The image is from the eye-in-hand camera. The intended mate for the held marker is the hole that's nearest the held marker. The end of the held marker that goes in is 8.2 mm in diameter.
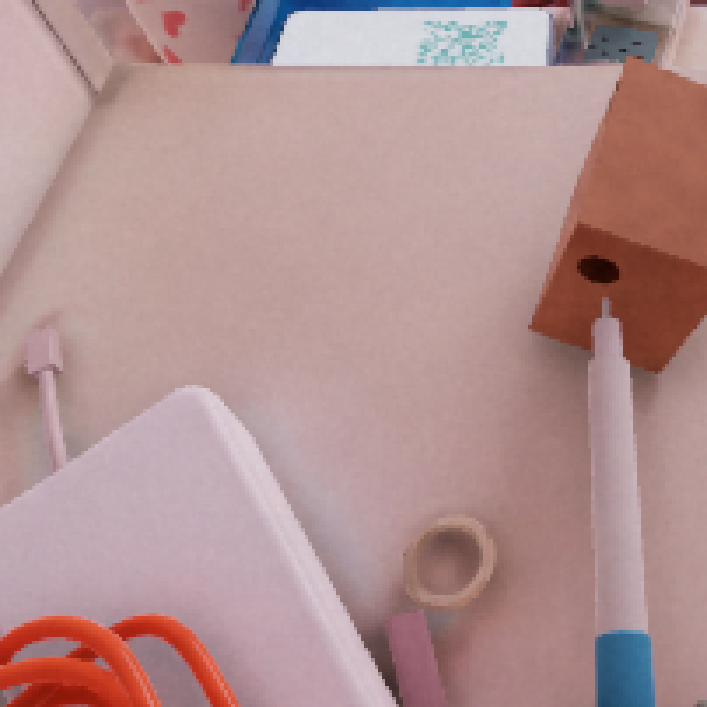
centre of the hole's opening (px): (599, 270)
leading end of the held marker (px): (605, 299)
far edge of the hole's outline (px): (596, 282)
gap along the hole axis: 9.5 mm
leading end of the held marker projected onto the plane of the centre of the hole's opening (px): (614, 263)
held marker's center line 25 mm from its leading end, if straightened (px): (577, 403)
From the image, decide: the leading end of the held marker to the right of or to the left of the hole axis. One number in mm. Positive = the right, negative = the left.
+2.9
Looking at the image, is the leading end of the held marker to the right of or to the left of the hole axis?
right
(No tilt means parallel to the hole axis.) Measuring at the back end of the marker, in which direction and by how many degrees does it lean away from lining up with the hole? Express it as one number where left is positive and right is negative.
-15°
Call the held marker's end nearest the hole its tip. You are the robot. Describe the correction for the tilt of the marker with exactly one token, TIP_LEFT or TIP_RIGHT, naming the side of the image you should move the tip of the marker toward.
TIP_RIGHT
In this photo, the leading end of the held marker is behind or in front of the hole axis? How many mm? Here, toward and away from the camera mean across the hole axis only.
4.1 mm in front
